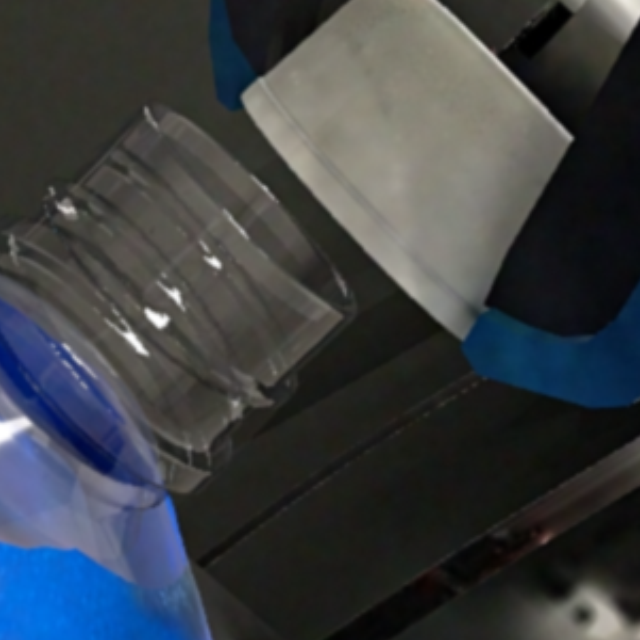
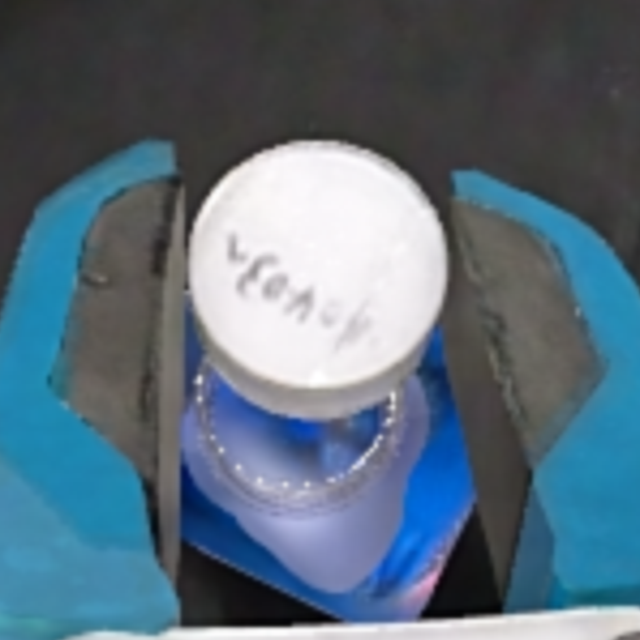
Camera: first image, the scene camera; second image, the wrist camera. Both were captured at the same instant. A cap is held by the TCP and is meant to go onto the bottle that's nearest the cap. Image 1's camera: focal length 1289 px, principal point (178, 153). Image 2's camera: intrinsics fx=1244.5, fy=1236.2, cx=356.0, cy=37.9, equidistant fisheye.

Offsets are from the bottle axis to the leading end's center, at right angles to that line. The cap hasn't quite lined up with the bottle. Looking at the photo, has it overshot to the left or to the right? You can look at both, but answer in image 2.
It has overshot to the right.
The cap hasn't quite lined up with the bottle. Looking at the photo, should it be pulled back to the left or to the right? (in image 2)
It should be pulled back to the left.
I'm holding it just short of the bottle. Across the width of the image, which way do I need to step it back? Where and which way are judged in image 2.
To the left.
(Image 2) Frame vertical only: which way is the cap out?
Toward the top
